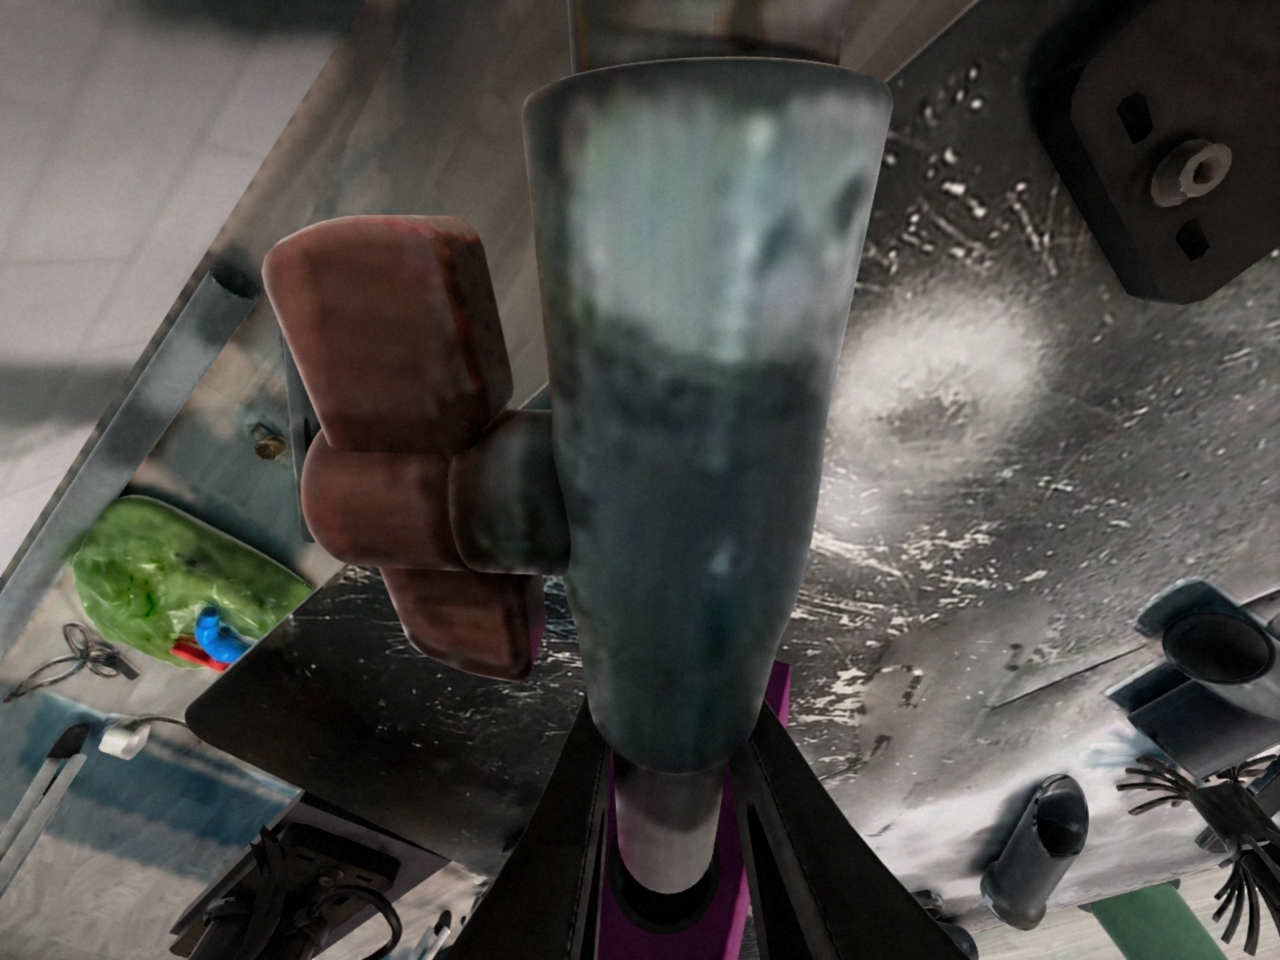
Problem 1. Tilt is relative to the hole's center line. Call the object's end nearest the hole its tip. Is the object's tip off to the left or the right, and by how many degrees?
The left, 6°
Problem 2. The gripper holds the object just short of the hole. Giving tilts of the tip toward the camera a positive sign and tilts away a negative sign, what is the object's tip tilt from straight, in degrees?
-3°
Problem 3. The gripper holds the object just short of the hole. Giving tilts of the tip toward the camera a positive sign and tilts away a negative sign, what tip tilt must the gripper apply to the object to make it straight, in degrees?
+3°
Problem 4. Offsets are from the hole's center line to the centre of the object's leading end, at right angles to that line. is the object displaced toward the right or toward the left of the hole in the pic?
toward the right
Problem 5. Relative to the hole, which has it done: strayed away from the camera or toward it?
toward
